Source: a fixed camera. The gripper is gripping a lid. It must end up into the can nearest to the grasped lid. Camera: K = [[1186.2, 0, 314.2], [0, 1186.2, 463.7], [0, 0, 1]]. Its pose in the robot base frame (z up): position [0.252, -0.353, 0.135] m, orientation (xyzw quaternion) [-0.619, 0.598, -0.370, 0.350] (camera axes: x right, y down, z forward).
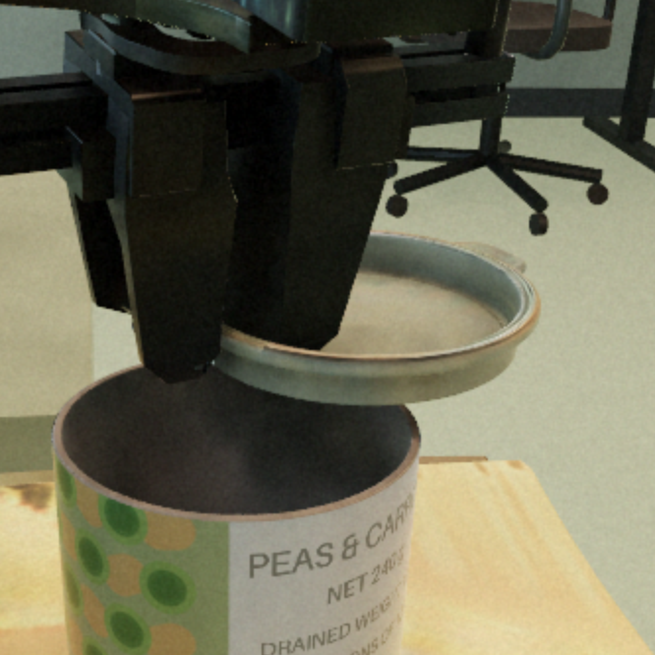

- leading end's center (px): [355, 334]
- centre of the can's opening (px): [237, 424]
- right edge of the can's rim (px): [411, 430]
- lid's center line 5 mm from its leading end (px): [357, 308]
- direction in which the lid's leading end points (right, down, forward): [-0.03, 0.87, 0.50]
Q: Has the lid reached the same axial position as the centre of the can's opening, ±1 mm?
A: no
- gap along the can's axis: 9 mm
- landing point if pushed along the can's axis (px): [352, 381]
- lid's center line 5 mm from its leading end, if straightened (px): [357, 308]
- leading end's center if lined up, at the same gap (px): [238, 374]
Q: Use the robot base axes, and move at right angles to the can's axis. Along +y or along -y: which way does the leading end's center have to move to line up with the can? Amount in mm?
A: +y, 20 mm
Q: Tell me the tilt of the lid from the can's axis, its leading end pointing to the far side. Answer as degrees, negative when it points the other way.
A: 1
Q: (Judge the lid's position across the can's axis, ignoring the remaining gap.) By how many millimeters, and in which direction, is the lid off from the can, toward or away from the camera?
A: 20 mm away from the camera
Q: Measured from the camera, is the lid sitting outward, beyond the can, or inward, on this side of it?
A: Outward
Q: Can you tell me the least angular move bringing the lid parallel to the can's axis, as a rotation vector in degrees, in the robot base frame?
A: [1, 1, 0]
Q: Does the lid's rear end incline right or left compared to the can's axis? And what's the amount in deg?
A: left, 1°
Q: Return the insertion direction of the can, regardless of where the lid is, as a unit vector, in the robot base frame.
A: [0.00, 0.00, -1.00]
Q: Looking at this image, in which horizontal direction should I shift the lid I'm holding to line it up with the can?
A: To the left.
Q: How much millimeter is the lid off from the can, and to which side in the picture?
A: 20 mm to the right
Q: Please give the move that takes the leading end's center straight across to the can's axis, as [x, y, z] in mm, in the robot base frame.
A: [-19.7, 20.1, 0.0]
